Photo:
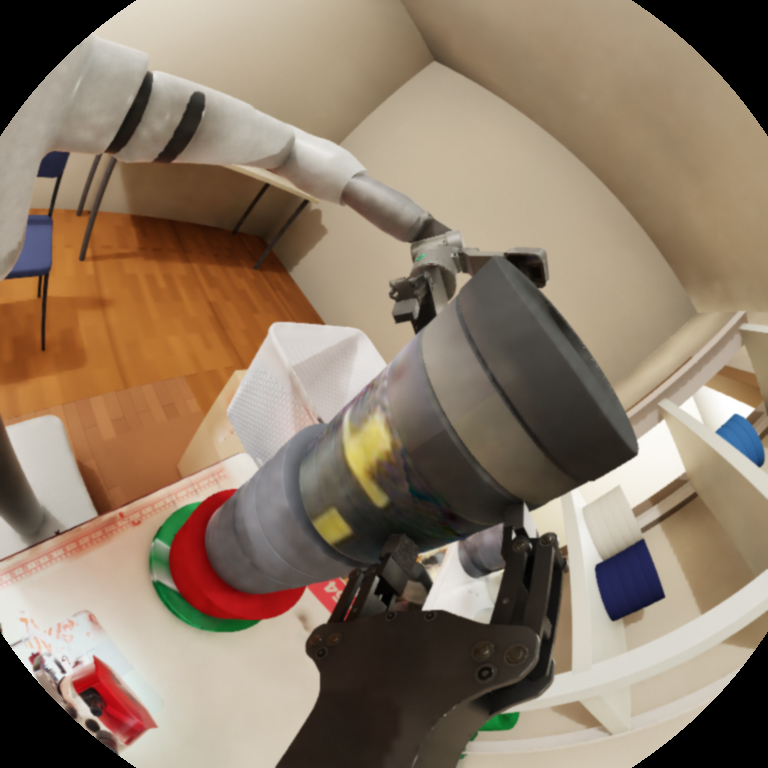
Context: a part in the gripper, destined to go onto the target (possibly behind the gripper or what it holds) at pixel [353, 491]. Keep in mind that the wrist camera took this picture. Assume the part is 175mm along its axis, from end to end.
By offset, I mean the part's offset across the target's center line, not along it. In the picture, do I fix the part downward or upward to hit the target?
Fix it upward in the picture.
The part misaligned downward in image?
Yes
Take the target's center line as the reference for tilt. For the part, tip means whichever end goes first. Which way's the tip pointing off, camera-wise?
Away from the camera.
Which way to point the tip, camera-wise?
Toward the camera.
